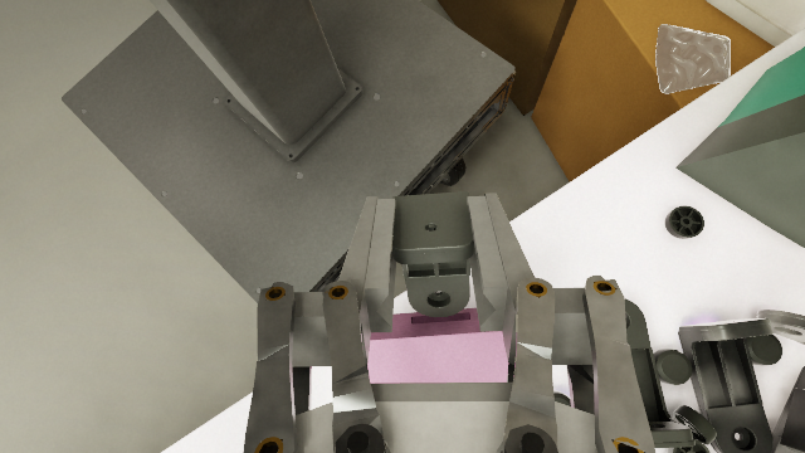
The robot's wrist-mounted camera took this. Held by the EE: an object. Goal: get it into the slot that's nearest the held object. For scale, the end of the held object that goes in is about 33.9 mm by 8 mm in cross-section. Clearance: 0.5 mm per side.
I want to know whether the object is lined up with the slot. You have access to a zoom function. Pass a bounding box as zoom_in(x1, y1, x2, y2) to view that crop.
zoom_in(350, 120, 570, 340)
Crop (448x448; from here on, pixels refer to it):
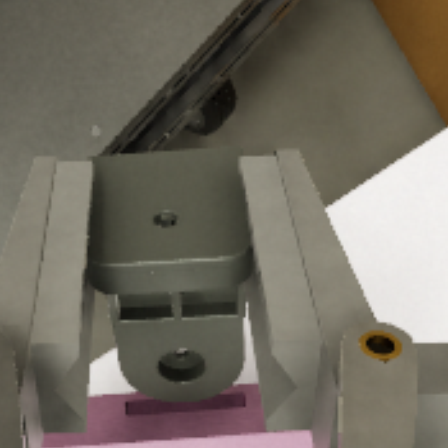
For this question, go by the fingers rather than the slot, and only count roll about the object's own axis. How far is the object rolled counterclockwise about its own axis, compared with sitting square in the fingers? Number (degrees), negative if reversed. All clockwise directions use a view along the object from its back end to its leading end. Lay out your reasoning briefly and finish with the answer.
Across its leading end, its midline runs from (160, 394) to (208, 392)
Square in the fingers, that would run from (160, 394) to (208, 392)
So it's rolled about 0°
Final answer: 0
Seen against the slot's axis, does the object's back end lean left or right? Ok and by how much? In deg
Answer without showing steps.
0°
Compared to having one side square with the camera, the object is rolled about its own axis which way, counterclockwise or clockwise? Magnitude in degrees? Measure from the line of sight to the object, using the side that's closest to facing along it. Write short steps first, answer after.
Across its leading end, its midline runs from (160, 394) to (208, 392)
Square to the camera, that would run from (160, 395) to (208, 391)
So it's rolled about 2° clockwise
Final answer: 2° clockwise
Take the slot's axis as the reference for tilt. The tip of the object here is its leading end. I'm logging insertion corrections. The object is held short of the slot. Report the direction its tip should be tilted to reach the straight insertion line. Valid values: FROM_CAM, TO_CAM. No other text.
TO_CAM
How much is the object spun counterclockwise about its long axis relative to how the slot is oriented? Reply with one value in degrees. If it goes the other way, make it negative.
-2
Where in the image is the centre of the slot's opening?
(184, 404)
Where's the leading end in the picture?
(184, 393)
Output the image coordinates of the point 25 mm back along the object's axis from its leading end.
(179, 333)
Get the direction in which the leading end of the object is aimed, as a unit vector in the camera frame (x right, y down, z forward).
[0.11, 0.77, 0.63]
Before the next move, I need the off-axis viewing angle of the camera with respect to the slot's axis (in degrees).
61
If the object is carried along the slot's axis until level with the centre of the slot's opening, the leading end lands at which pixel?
(185, 404)
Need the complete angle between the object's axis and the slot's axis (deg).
23
